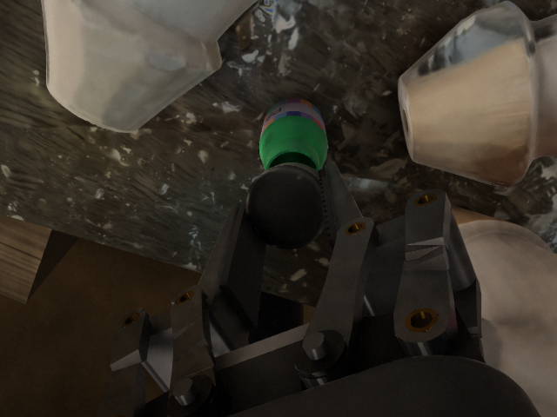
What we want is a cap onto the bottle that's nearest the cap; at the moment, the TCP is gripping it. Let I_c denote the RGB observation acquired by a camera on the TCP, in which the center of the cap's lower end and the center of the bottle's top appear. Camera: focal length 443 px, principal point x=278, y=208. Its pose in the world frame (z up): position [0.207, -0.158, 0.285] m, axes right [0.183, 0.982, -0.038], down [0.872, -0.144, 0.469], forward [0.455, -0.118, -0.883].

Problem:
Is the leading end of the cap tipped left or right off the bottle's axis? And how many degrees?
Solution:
right, 9°
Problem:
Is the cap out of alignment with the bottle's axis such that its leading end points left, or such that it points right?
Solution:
right
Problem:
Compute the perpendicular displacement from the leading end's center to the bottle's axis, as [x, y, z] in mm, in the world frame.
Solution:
[0.1, -0.1, 0.0]
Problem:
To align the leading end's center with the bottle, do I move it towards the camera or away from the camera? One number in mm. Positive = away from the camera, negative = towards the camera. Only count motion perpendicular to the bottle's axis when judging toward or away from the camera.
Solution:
0.1
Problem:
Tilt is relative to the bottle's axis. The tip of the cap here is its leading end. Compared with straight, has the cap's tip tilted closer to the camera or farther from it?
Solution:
Farther from the camera.
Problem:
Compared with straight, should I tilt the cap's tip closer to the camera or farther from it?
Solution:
Closer to the camera.
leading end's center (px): x=292, y=202
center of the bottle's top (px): x=292, y=175
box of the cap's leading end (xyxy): [253, 162, 332, 241]
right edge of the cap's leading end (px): x=332, y=204
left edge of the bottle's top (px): x=264, y=175
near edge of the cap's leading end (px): x=295, y=162
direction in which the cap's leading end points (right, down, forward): [0.18, -0.15, 0.97]
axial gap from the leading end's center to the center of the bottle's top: 29.7 mm
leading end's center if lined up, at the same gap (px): x=292, y=202
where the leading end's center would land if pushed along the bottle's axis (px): x=292, y=175
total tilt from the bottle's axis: 21°
